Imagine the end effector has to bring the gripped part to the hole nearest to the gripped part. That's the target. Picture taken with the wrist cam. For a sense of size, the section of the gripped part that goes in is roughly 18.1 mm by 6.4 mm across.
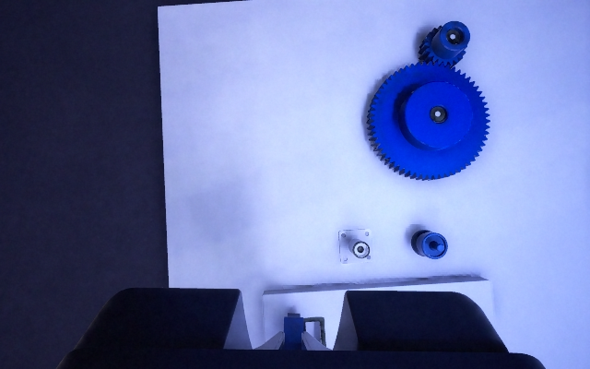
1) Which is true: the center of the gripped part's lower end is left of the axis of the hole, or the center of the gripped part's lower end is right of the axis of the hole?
Left
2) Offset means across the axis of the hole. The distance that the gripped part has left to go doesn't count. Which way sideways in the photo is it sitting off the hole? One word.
left
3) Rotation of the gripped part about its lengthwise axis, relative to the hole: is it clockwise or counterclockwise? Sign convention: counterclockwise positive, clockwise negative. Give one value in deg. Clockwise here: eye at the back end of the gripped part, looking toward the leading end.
-6
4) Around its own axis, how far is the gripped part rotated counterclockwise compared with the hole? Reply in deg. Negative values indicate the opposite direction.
-6
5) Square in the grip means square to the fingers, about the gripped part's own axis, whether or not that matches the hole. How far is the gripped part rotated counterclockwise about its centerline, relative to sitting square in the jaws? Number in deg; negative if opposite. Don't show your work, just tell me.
-1
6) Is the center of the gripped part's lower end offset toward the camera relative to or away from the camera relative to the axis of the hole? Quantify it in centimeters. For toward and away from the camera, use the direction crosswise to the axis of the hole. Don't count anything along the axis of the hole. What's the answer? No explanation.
Toward, 0.53 cm
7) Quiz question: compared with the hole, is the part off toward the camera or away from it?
Toward it
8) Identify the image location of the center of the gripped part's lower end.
(293, 331)
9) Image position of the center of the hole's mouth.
(314, 341)
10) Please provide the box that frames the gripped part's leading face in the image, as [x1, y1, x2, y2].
[286, 313, 300, 350]
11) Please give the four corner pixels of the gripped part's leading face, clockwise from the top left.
(287, 313), (300, 313), (298, 350), (286, 350)
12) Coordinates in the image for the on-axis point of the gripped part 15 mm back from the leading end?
(293, 344)
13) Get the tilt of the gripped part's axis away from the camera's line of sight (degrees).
20 deg
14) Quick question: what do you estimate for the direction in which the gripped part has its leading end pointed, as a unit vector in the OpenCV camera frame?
[0.00, 0.06, 1.00]
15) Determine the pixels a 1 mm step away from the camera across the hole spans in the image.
2.0
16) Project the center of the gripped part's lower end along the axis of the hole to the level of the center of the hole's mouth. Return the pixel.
(293, 331)
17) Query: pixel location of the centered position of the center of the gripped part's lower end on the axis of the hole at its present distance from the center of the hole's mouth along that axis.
(314, 341)
